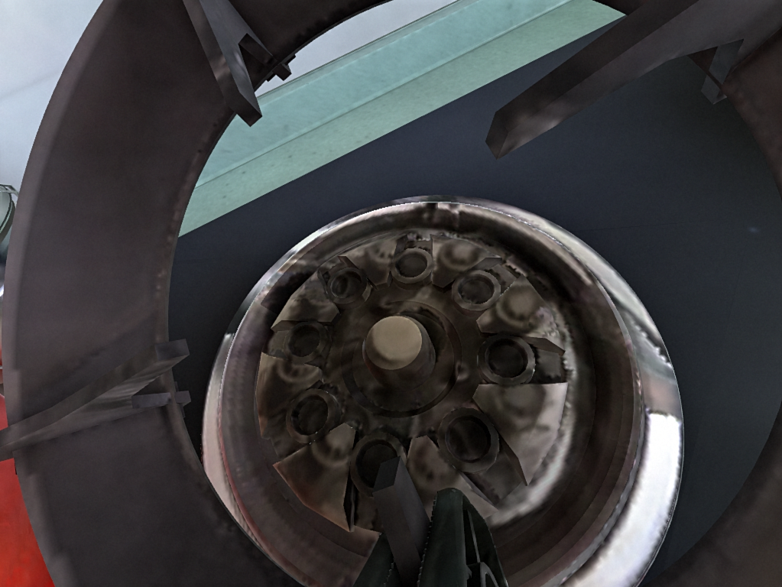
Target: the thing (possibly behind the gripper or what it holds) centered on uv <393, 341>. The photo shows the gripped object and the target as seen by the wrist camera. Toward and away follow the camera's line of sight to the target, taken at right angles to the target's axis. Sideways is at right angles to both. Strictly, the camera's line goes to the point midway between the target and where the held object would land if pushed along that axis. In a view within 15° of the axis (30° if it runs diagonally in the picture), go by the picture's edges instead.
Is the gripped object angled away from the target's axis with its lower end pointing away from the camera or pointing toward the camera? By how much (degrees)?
Away, 18°
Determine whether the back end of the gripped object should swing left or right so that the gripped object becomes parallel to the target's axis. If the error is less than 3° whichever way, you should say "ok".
Right
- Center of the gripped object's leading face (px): (383, 286)
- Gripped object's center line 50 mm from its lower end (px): (290, 258)
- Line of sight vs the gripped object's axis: 25°
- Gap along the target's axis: 40.5 mm
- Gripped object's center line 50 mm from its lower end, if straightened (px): (334, 169)
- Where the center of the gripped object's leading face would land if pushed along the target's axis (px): (404, 333)
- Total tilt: 27°
